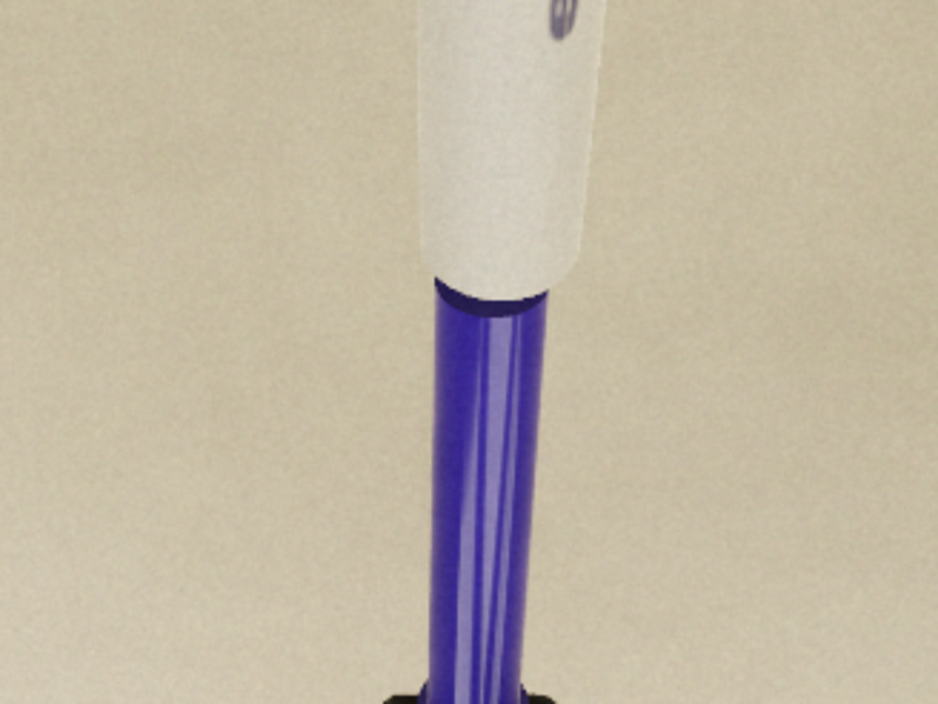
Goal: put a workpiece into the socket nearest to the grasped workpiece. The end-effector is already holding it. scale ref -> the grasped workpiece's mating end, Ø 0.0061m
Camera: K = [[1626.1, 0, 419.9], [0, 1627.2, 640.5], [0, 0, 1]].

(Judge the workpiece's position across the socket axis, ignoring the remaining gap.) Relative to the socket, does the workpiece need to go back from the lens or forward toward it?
Back from the lens, 0.7 mm.
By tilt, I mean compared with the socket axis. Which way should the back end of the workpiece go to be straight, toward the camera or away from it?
Away from the camera, by 9°.
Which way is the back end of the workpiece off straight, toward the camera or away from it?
Toward the camera, by 9°.
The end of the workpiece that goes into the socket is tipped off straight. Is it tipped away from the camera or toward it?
away
